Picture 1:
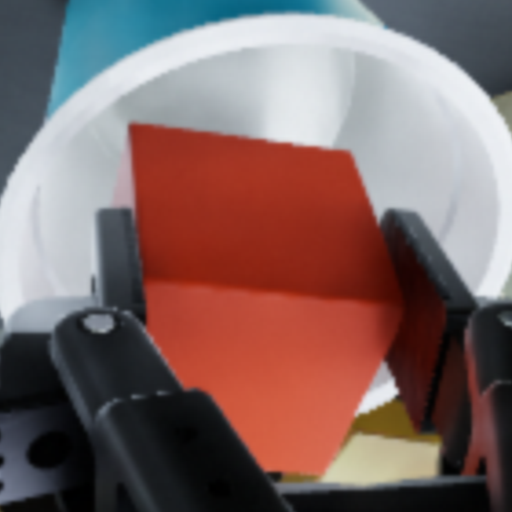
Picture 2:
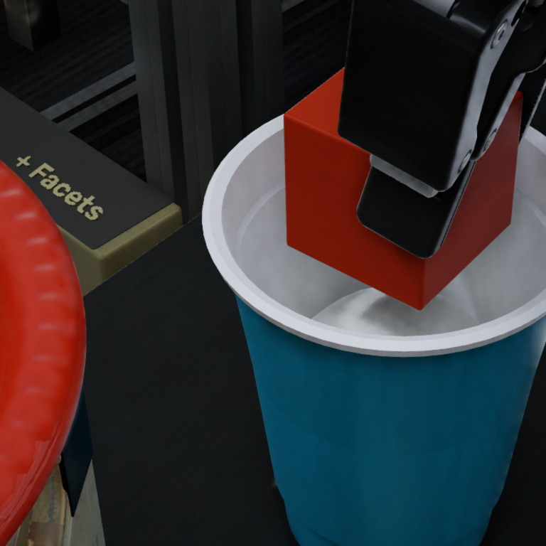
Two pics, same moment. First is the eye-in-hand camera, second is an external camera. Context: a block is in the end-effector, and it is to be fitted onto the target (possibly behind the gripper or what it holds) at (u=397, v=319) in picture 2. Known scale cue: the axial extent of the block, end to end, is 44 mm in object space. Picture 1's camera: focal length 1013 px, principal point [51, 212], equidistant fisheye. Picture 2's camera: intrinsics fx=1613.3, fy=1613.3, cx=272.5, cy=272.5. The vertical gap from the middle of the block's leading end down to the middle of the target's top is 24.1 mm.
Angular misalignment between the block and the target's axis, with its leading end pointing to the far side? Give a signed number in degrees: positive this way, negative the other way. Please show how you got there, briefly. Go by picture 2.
If it were straight, the block would be seen about 48° from end-on
It's seen about 50° from end-on
Its tail end leans 50 - 48 = 2° to the far side, so its leading end points to the near side
Answer: -2
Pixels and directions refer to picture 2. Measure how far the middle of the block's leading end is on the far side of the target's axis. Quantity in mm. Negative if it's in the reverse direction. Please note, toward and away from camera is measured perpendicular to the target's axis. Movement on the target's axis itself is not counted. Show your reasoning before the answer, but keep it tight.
Picture 2: leading end at [399, 235], target at [397, 319]
Picture 1: leading end at [217, 225], target at [236, 142]
Let g be the gap along the axis, d the offset away from picture 2's camera, and s the offset to the right in picture 2
s ≈ -0.3 mm
In picture 2 it looks 22.9 mm out along the axis: 0.71 g + 0.71 d = 22.9
In picture 1 it looks -8.2 mm across the axis (right is positive): -0.99 d - 0.12 s = -8.2
Solving: g = 23.9 mm, d = 8.3 mm
Answer: 8.3
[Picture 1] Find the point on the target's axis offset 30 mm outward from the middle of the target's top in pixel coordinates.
[260, 228]
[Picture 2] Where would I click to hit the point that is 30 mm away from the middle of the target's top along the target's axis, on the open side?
[400, 239]
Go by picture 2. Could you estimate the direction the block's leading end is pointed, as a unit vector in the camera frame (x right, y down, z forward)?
[0.02, 0.74, 0.67]
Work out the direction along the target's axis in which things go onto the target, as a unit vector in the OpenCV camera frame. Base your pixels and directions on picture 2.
[0.03, 0.73, 0.69]
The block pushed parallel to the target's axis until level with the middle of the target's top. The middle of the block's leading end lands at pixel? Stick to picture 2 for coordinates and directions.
[396, 299]
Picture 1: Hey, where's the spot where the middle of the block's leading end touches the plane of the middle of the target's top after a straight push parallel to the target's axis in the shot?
[201, 157]
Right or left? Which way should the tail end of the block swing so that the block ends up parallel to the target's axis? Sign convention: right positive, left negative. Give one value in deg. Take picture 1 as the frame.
1
